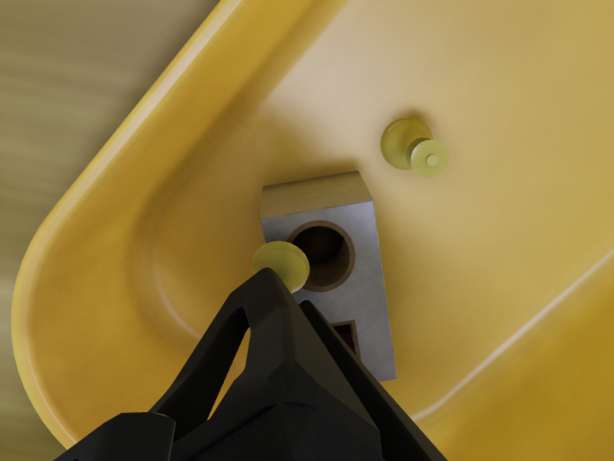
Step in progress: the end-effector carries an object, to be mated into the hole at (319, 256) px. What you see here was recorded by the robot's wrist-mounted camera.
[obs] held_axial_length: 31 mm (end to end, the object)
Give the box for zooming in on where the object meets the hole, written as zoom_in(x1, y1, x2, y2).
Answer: zoom_in(190, 140, 400, 350)
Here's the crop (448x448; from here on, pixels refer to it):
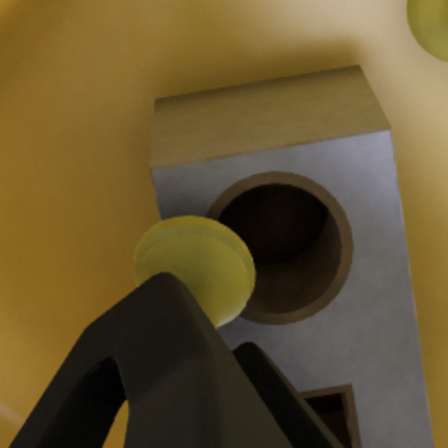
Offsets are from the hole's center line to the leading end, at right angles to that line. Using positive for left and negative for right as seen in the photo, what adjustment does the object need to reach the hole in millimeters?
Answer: -11 mm
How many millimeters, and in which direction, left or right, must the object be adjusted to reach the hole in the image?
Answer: 11 mm, right
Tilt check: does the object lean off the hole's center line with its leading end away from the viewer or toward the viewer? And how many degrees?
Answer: 19° toward
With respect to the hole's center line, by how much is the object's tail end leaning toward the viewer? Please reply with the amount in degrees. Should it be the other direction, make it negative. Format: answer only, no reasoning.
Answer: -19
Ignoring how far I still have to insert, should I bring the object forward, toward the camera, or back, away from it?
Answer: I should bring it back.
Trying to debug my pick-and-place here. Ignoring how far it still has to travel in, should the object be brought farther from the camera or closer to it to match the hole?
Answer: Farther
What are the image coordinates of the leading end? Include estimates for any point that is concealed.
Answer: [194, 265]
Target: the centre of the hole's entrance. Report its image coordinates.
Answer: [276, 249]
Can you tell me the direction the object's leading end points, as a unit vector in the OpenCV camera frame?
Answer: [0.06, -0.61, 0.79]
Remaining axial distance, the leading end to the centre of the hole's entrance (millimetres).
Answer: 8 mm
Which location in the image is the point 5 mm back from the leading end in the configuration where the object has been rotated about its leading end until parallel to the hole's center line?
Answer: [195, 279]
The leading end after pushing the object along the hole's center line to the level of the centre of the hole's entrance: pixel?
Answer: [194, 244]
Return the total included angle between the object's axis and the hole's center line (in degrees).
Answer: 20
